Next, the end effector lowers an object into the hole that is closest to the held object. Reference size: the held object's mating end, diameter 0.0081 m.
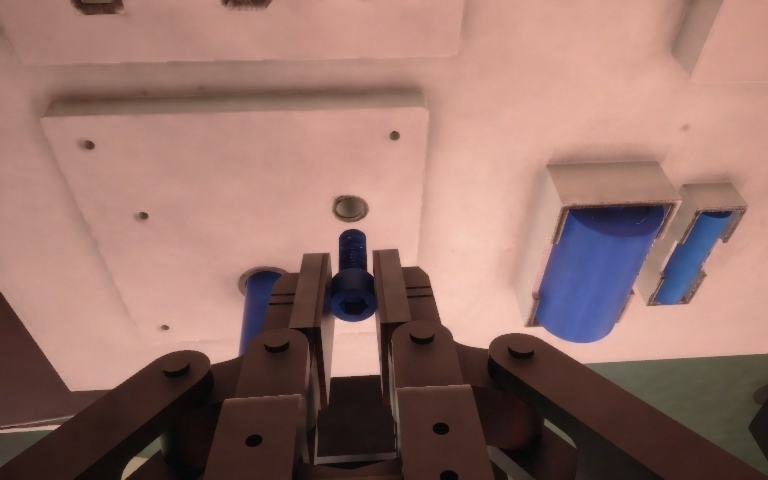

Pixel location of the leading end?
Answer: [352, 238]

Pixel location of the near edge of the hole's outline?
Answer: [349, 199]

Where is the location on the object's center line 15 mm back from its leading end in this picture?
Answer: [353, 272]

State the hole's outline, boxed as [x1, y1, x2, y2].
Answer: [336, 199, 362, 218]

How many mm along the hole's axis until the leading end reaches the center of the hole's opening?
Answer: 23.3 mm

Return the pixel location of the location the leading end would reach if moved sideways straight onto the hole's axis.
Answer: [352, 260]

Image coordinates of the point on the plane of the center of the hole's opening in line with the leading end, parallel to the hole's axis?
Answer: [349, 187]

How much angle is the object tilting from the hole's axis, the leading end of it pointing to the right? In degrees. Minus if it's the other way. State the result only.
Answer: 1

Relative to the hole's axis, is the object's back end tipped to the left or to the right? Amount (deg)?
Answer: 1° left

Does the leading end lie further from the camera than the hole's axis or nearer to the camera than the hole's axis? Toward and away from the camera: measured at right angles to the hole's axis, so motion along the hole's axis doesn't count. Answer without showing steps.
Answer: nearer

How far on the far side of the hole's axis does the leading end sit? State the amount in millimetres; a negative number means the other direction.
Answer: -9.5

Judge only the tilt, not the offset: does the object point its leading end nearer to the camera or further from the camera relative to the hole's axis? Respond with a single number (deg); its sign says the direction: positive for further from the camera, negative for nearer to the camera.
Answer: 7

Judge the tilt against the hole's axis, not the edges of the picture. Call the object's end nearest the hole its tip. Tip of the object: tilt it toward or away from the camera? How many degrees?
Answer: Toward, 7°
